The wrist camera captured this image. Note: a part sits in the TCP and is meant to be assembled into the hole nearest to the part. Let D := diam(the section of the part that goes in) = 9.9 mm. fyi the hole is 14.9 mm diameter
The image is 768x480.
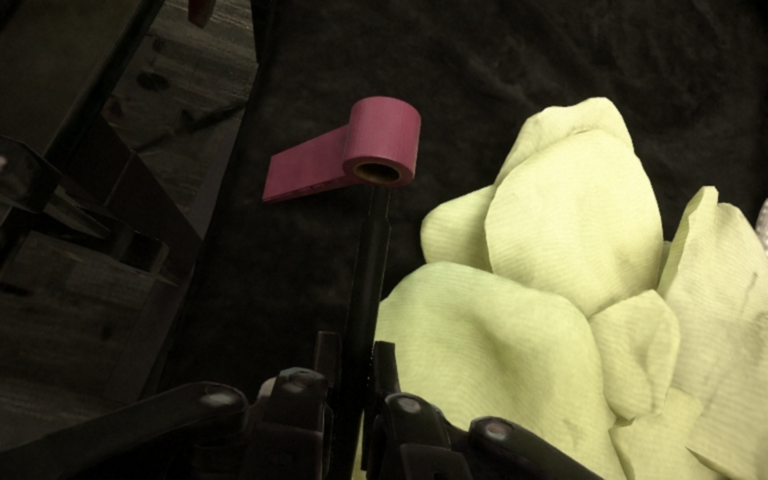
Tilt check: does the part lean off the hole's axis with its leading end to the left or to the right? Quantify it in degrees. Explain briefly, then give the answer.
Leading end at (382, 188)
50 mm back along its center line: (359, 336)
If it were straight, that would be at (360, 336)
The difference has a component of 1.3 px to the left
At about 3.15 px/mm, that's 1.3 / 3.15 = 0.4 mm
Its rear end leans asin(0.4 / 50) = 0° that way
Final answer: 0°

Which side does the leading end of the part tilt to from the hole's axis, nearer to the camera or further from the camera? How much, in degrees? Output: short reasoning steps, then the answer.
If it were straight, the part would be seen about 67° from end-on
It's seen about 75° from end-on
Its rear end leans 75 - 67 = 8° further from the camera, so its leading end points nearer to the camera
Final answer: Nearer, 8°

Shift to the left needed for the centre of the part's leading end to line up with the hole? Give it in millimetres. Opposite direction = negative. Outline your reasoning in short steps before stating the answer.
Leading end at (382, 188), hole at (377, 173)
Gap along the axis ≈ 4.6 mm
Pushed straight in, it lands at (383, 175)
Its miss has a component of 6.4 px to the right
Scale that way ≈ 2.92 px/mm
Offset = 6.4 / 2.92 = 2.2 mm
Final answer: 2.2
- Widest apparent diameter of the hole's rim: 44 px
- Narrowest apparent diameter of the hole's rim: 18 px
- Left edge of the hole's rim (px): (355, 169)
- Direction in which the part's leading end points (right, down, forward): [0.15, -0.98, 0.14]
